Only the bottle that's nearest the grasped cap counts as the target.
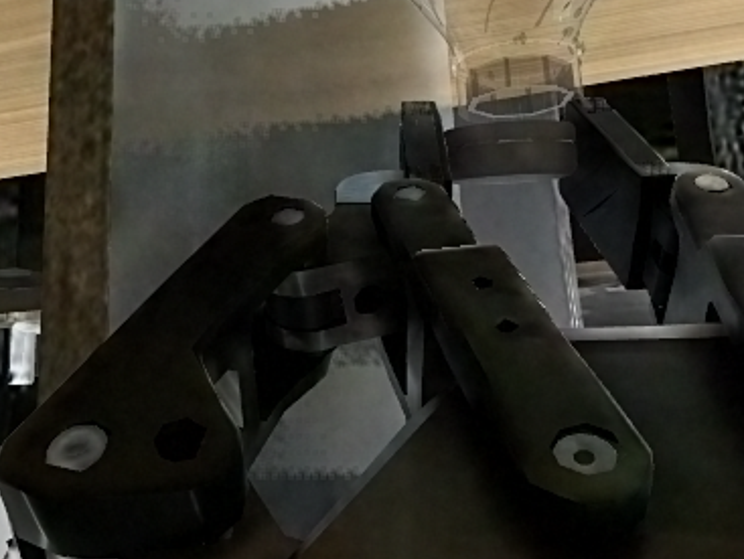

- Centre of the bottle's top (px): [520, 102]
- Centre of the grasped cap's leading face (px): [505, 130]
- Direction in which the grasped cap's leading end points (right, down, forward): [-0.05, -0.99, 0.10]
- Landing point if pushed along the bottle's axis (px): [502, 104]
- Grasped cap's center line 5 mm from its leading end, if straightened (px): [507, 155]
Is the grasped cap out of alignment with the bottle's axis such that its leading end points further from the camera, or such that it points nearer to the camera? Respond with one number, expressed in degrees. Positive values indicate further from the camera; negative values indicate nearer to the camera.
-8
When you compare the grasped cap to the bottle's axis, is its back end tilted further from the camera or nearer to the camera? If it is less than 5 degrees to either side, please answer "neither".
Further
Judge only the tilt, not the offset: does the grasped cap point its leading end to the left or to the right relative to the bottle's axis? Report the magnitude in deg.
2 degrees right
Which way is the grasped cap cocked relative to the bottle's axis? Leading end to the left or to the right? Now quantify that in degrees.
2 degrees right
